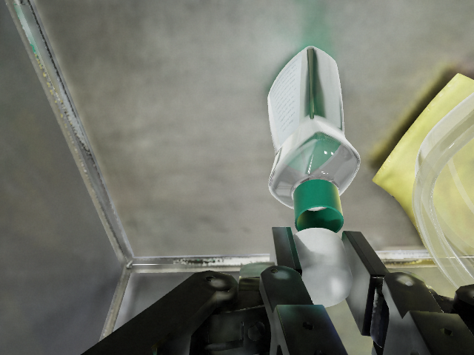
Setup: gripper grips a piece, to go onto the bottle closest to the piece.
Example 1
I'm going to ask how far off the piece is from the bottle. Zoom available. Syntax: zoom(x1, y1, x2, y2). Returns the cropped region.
zoom(230, 190, 380, 340)
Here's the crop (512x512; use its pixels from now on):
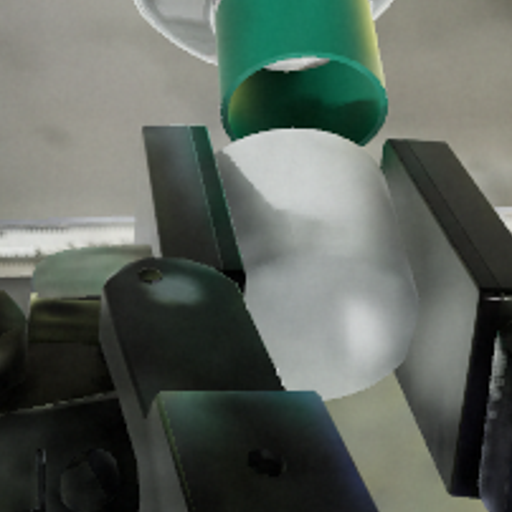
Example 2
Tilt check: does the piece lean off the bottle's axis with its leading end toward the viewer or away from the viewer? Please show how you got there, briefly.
Leading end at (284, 204)
10 mm back along its center line: (298, 270)
If it were straight, that would be at (292, 276)
The difference has a component of 5.4 px toward the viewer
At about 5.82 px/mm, that's 5.4 / 5.82 = 0.9 mm
Its rear end leans asin(0.9 / 10) = 5° that way, so its leading end points away from the viewer
Answer: Away
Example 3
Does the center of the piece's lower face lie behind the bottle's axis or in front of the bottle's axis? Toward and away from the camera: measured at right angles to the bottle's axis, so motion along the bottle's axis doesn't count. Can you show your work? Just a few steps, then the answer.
Leading end at (284, 204), bottle at (303, 111)
Gap along the axis ≈ 17.2 mm
Pushed straight on, it lands at (272, 94)
Its miss has a component of 19.6 px toward the viewer
Scale that way ≈ 5.7 px/mm
Offset = 19.6 / 5.7 = 3.4 mm
Answer: In front
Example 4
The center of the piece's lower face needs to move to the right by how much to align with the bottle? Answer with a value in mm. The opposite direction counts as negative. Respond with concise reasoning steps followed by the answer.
Leading end at (284, 204), bottle at (303, 111)
Gap along the axis ≈ 17.2 mm
Pushed straight on, it lands at (272, 94)
Its miss has a component of 28.7 px to the left
Scale that way ≈ 8.36 px/mm
Offset = 28.7 / 8.36 = 3.4 mm
Answer: 3.4
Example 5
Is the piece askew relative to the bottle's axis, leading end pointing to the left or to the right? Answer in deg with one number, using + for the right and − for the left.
-4
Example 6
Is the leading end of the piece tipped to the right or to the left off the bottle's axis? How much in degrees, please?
4 deg left
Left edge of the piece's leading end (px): (182, 217)
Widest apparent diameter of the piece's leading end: 207 px
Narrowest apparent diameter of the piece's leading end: 146 px
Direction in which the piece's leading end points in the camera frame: [0.00, -0.57, 0.82]
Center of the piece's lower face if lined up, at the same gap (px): (317, 221)
